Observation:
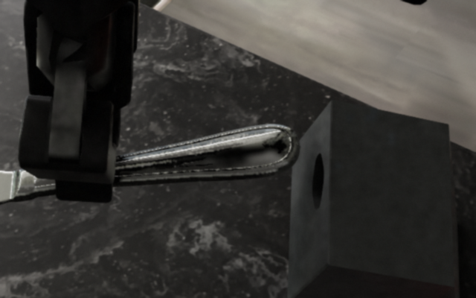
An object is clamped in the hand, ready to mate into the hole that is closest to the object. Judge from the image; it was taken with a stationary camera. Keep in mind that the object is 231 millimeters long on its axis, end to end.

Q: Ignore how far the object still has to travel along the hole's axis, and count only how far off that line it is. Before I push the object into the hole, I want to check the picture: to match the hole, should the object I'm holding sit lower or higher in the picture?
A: lower
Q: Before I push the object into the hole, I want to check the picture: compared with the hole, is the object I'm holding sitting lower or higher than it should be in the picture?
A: higher
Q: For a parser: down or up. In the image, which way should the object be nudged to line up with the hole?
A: down
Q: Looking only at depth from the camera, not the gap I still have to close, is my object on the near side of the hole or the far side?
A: It's on the far side.
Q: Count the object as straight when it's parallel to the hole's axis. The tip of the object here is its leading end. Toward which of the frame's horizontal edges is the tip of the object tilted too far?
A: Toward the top edge
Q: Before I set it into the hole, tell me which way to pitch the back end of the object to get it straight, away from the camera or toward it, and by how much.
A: Toward the camera by 27°
